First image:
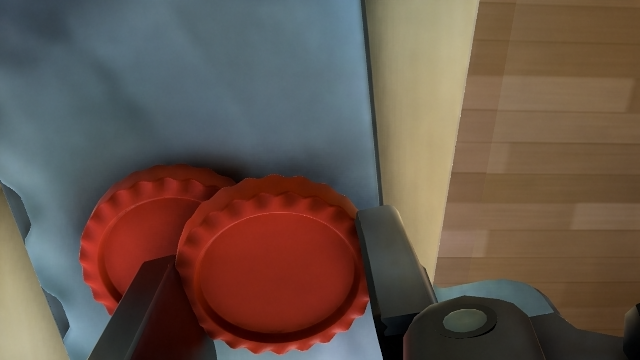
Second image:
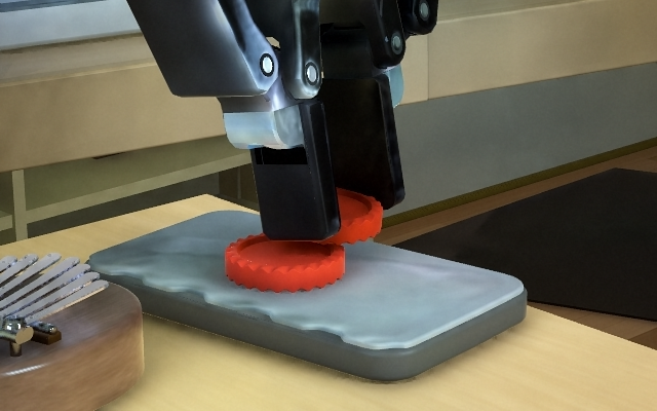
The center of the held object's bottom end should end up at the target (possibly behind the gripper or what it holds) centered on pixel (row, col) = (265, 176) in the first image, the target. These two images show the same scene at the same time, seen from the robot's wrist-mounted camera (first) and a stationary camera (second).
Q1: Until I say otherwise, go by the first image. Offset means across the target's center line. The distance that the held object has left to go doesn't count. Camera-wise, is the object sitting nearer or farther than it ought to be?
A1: nearer

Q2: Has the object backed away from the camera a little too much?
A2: No

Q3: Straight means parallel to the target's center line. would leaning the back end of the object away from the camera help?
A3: no

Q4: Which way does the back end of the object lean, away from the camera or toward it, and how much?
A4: Away from the camera, 4 degrees.

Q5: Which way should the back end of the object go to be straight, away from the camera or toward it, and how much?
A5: Toward the camera, 4 degrees.

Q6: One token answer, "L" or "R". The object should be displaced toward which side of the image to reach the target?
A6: L

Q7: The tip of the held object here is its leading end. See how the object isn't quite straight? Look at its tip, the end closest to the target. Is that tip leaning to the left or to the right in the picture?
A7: Left
